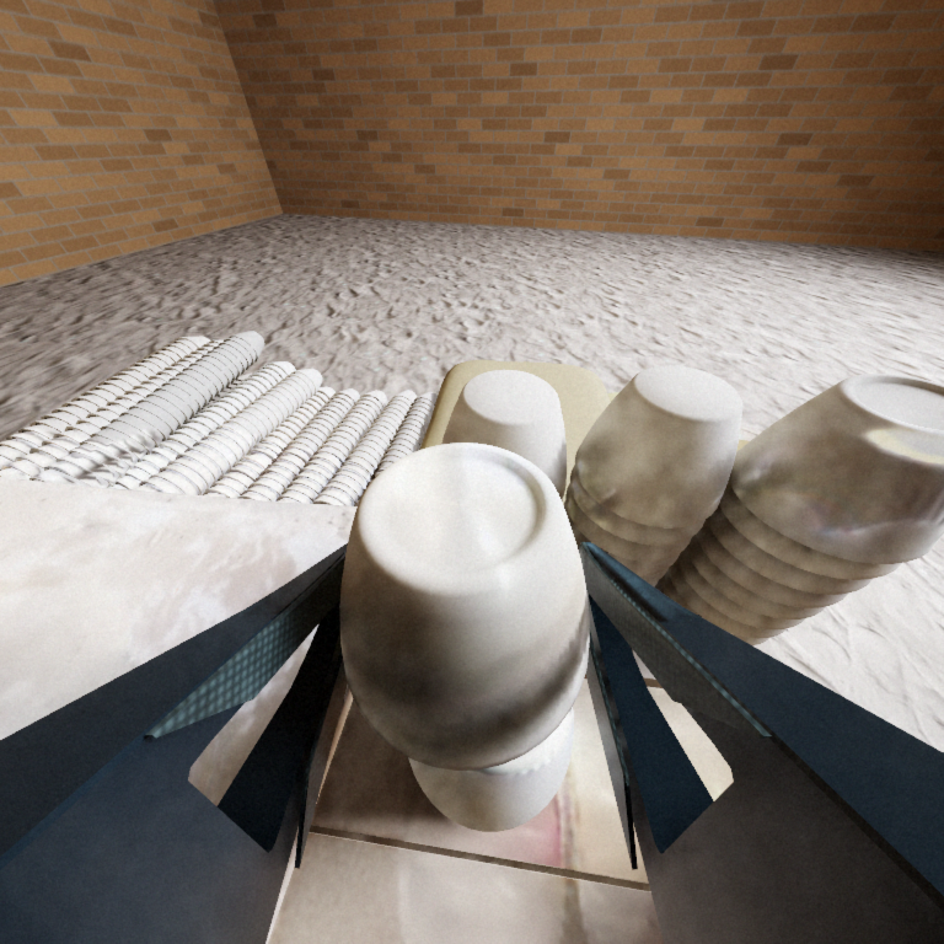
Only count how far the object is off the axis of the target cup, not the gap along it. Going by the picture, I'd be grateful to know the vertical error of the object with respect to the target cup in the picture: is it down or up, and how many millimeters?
Up, 13.0 mm
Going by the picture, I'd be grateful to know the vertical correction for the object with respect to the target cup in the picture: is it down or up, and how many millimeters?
Down, 13.0 mm
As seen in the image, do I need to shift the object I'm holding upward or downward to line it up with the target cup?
downward
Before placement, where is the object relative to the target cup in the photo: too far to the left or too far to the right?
It's too far to the left.
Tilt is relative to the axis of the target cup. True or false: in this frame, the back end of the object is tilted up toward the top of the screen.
True
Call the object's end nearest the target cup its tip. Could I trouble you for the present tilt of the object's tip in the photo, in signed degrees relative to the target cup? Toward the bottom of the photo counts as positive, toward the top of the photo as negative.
+6°
